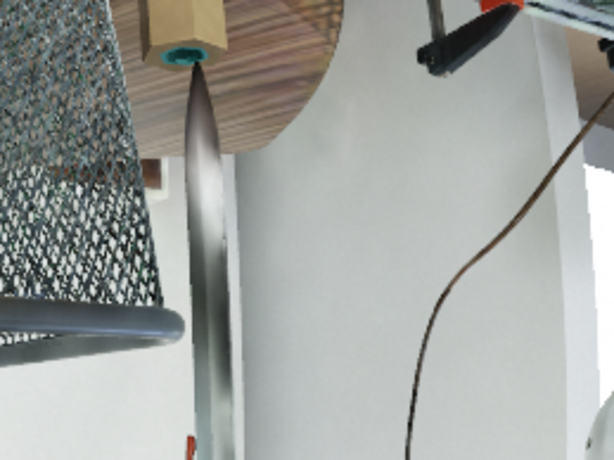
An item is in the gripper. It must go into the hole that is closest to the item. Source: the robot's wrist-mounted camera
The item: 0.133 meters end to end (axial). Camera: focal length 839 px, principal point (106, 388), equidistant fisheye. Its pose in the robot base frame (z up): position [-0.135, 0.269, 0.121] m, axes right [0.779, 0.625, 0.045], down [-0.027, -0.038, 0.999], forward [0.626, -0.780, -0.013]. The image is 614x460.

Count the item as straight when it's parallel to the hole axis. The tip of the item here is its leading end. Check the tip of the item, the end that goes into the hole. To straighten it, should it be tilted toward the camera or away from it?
Toward the camera
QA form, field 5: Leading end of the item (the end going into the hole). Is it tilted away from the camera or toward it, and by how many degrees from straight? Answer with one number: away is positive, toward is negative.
6°
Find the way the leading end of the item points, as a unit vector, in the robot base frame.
[0.08, -0.06, -1.00]
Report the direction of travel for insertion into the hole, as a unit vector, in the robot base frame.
[0.00, 0.00, -1.00]
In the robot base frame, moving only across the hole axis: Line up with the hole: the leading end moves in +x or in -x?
-x
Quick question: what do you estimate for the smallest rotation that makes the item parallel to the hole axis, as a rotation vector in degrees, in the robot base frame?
[3, 4, 0]
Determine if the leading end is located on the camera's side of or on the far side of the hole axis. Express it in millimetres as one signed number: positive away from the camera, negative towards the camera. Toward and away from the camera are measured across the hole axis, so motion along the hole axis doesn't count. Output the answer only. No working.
-1
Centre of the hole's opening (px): (184, 56)
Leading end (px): (196, 62)
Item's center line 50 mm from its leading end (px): (209, 273)
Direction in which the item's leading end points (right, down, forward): [-0.02, -0.99, 0.11]
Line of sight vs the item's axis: 62 degrees
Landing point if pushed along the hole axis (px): (196, 54)
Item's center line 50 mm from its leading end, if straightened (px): (211, 277)
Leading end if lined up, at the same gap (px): (184, 64)
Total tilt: 6 degrees
